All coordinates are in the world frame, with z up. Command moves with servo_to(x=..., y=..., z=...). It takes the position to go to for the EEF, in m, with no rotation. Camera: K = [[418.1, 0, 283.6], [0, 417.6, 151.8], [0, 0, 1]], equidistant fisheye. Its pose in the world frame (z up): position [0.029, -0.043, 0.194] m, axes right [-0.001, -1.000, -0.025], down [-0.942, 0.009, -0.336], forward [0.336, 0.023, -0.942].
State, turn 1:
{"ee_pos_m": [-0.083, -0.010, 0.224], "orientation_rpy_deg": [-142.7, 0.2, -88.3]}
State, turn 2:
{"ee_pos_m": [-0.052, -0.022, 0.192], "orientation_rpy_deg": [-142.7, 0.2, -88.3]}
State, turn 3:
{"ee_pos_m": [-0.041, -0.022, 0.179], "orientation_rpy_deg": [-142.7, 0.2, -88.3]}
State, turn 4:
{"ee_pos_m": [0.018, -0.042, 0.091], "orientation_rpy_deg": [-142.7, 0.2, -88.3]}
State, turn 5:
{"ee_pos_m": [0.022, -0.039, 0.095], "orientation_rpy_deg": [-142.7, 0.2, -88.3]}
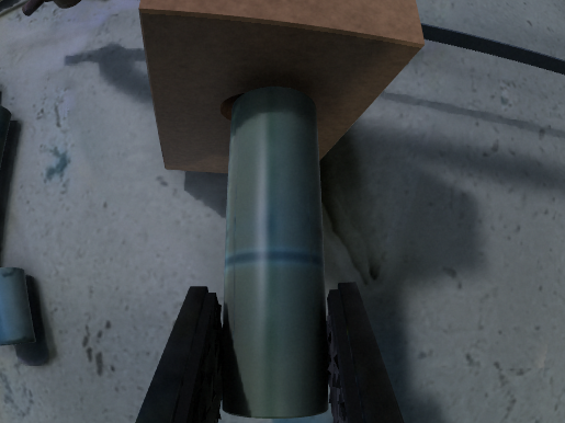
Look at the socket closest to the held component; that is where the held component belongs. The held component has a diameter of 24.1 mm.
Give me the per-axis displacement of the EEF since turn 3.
[0.063, -0.017, -0.084]
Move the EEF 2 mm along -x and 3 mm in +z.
servo_to(x=0.020, y=-0.039, z=0.098)
